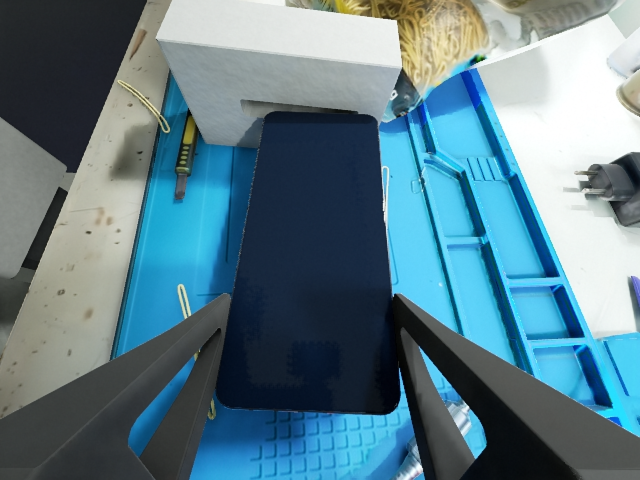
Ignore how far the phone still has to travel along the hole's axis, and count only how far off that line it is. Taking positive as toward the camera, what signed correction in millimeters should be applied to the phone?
-3 mm

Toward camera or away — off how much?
3 mm toward the camera.

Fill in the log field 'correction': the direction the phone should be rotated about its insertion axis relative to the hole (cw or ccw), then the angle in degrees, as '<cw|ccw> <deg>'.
cw 4.3

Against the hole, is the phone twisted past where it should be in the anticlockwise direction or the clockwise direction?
anticlockwise

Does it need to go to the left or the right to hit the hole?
left

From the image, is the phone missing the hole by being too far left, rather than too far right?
No

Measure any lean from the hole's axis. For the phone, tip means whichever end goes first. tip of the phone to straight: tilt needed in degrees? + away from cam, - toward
-2.6°

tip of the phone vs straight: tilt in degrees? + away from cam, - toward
+2.6°

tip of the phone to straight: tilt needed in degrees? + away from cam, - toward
-2.6°
